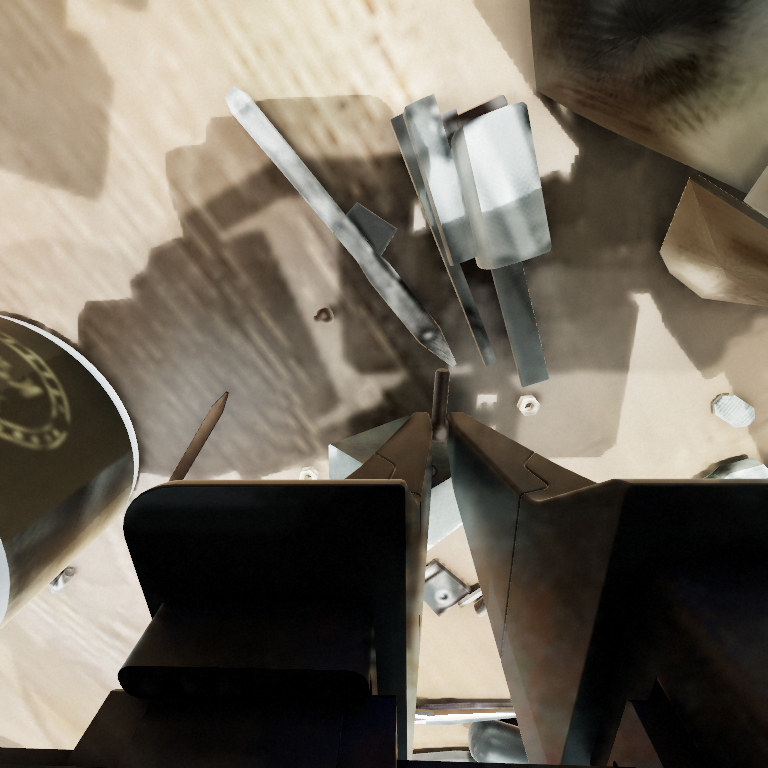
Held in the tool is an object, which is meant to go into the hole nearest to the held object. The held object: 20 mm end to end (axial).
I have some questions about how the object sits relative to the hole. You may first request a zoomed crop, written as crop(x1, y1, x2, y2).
crop(390, 360, 540, 510)
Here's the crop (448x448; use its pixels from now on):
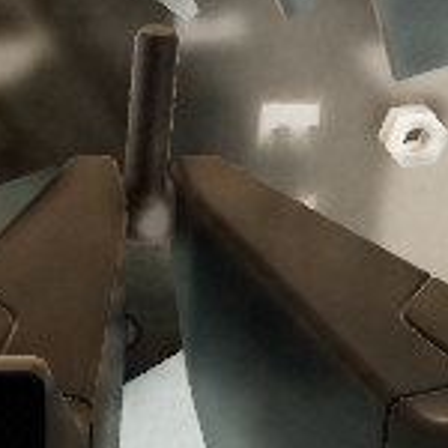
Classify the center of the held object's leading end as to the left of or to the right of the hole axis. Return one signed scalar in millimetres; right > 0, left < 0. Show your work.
Leading end at (141, 230), hole at (94, 328)
Gap along the axis ≈ 8.9 mm
Pushed straight in, it lands at (134, 312)
Its miss has a component of 38.4 px right
Scale that way ≈ 10.44 px/mm
Offset = 38.4 / 10.44 = 3.7 mm
Final answer: 3.7
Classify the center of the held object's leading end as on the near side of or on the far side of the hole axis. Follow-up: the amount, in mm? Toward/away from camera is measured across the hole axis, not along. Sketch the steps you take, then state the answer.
Leading end at (141, 230), hole at (94, 328)
Gap along the axis ≈ 8.9 mm
Pushed straight in, it lands at (134, 312)
Its miss has a component of 20.4 px to the far side
Scale that way ≈ 5.35 px/mm
Offset = 20.4 / 5.35 = 3.8 mm
Final answer: 3.8 mm to the far side
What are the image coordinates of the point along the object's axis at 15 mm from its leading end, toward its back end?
(153, 83)
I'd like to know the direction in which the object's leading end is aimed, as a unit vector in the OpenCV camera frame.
[-0.03, 0.94, 0.35]
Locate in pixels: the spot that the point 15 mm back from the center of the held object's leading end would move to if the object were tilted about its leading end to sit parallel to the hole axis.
(153, 81)
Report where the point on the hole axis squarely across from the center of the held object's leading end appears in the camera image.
(100, 244)
